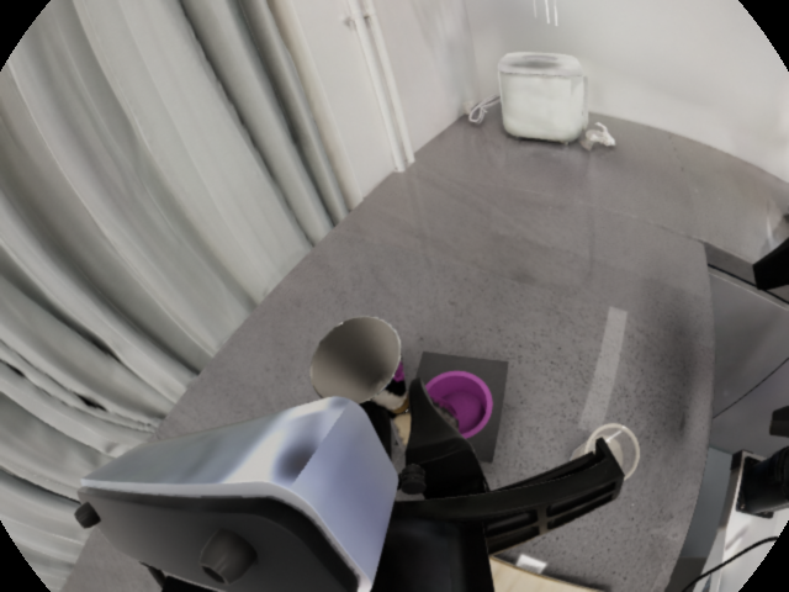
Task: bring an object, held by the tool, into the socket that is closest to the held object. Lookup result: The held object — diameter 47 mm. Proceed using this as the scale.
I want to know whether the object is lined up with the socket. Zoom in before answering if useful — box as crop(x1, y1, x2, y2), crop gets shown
crop(290, 290, 540, 540)
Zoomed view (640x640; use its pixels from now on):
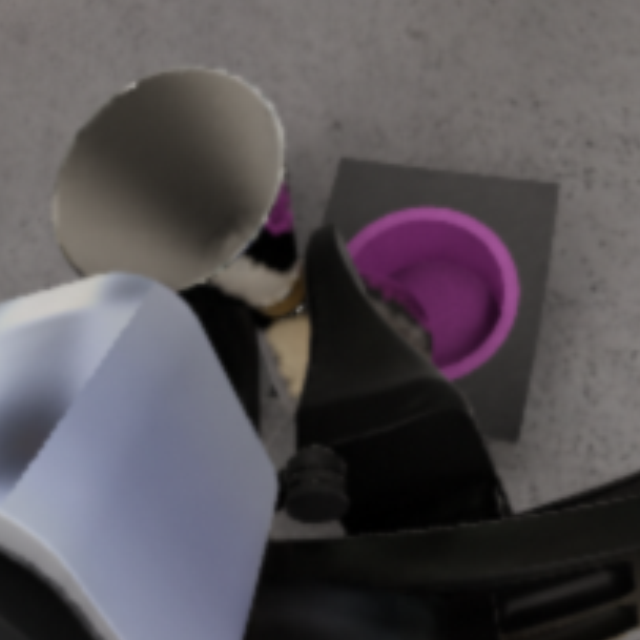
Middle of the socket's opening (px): x=422, y=292
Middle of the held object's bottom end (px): x=349, y=350
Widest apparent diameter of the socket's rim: 164 px
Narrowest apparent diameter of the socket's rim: 150 px
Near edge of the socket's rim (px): x=448, y=366
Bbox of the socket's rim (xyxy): [340, 219, 503, 371]
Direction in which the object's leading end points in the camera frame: [0.35, 0.59, 0.73]
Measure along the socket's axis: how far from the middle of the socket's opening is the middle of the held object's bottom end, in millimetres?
Hard to tell from this far: roughly 14 to 41 mm. A closer look would settle it.
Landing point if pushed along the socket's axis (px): x=361, y=372
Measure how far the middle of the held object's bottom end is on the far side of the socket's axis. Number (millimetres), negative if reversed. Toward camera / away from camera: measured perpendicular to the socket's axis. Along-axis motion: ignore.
-18.8
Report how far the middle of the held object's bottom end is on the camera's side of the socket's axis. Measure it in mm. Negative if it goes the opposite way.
18.8
